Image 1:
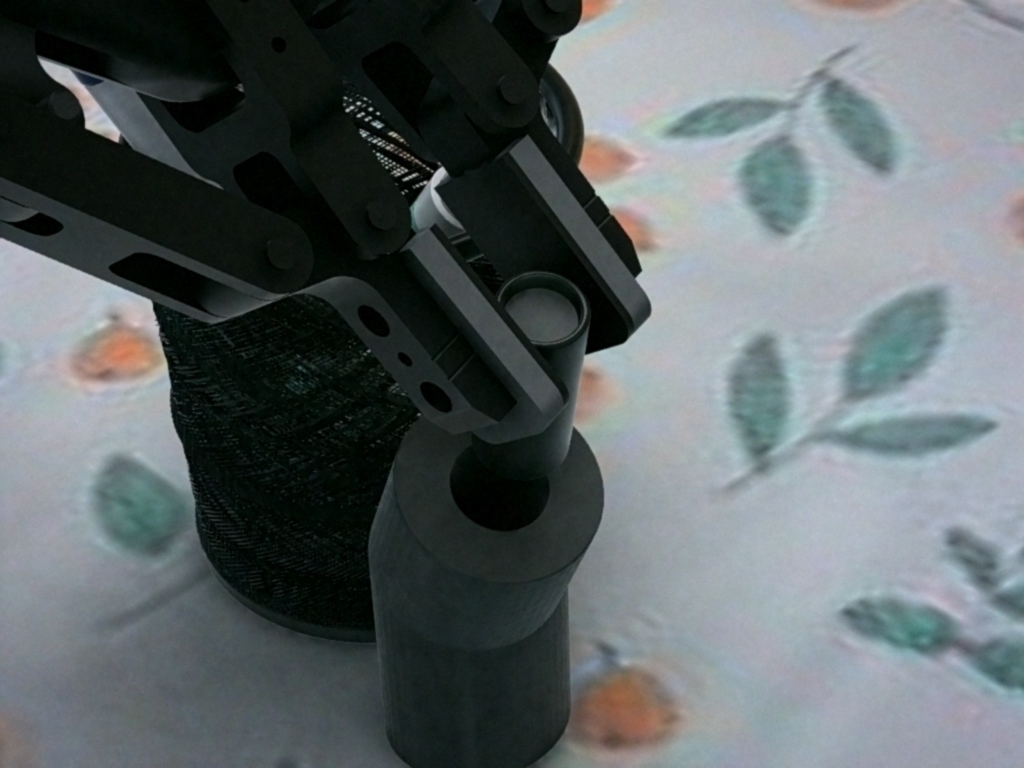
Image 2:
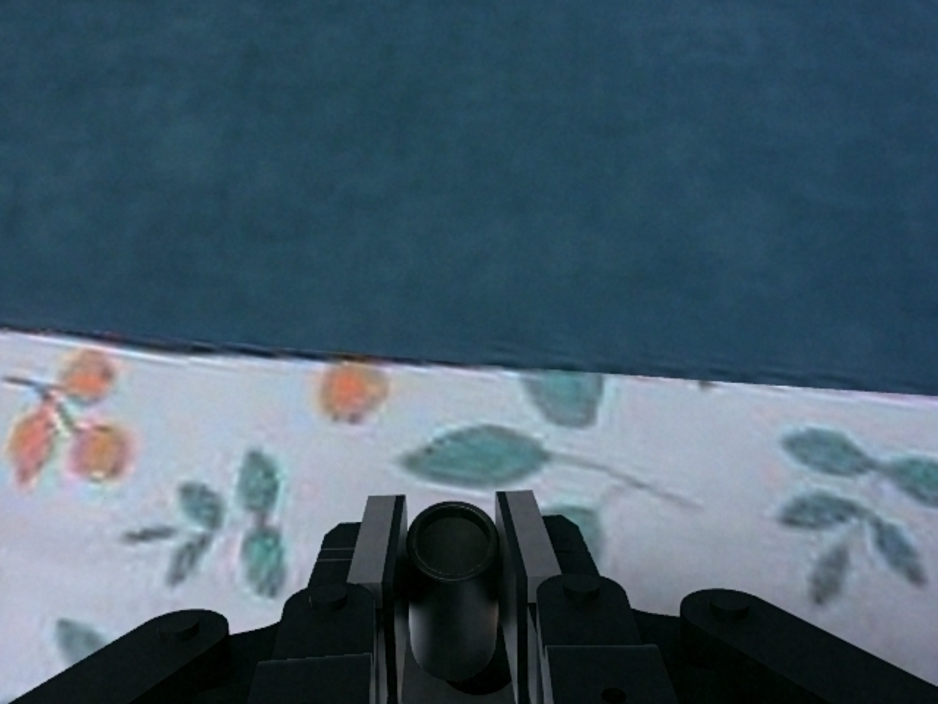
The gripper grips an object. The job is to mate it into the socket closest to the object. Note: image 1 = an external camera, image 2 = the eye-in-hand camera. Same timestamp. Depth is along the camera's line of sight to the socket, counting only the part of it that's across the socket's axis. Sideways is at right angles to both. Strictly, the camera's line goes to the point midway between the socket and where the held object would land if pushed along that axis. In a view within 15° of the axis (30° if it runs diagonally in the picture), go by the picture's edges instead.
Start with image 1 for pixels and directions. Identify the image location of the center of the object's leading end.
[520, 439]

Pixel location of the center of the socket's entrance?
[499, 484]

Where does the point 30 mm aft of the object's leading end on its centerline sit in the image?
[536, 341]

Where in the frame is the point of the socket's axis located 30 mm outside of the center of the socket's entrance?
[533, 407]

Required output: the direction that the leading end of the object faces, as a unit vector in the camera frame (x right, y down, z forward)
[-0.09, 0.56, 0.82]

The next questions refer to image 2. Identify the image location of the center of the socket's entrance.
[477, 655]

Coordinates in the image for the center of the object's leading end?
[453, 639]

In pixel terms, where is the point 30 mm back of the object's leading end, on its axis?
[453, 566]

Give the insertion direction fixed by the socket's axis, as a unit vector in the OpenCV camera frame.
[-0.02, 0.78, 0.62]

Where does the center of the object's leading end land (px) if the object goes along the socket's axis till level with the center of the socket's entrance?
[453, 662]

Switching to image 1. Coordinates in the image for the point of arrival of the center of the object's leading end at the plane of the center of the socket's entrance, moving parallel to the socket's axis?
[511, 459]

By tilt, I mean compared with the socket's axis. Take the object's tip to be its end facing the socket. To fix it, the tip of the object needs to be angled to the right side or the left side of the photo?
It needs to be angled to the left side.

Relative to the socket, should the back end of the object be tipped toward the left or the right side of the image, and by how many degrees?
Toward the right side, 8 degrees

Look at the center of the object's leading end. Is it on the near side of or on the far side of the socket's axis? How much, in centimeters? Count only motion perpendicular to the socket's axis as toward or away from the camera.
Far side, 0.5 cm

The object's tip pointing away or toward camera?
toward

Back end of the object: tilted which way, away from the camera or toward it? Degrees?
Away from the camera, 3°
